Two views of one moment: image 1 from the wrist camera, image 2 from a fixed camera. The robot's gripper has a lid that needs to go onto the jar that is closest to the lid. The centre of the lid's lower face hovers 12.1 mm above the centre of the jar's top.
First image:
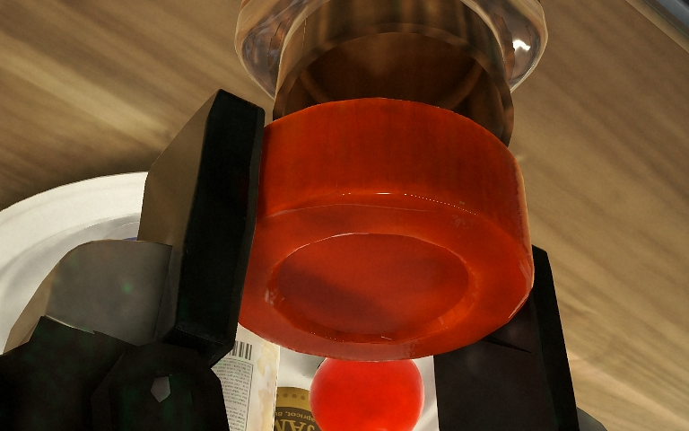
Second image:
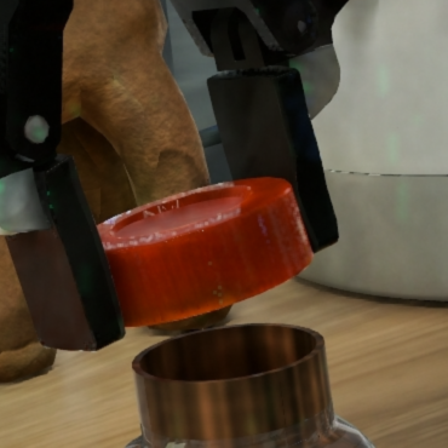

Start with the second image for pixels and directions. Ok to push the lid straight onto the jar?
No. Tilt the lid's tail end 9° to the right and 3° toward the viewer, pivoting on its leading end. Move the lid 3.0 mm to the right and 4.3 mm toward the viewer. Then slide it straight on.
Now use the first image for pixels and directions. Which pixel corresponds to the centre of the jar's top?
[392, 129]
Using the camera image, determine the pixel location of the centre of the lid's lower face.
[371, 203]
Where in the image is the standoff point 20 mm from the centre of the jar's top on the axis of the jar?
[395, 221]
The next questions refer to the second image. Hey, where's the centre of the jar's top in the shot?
[227, 352]
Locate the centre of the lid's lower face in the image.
[202, 287]
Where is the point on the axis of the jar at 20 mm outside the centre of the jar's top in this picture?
[213, 251]
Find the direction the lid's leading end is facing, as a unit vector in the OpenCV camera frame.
[0.29, 0.94, 0.15]
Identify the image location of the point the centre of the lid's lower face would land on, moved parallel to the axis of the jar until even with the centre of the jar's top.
[211, 348]
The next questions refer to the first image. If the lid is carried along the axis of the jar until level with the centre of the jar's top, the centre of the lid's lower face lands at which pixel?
[371, 150]
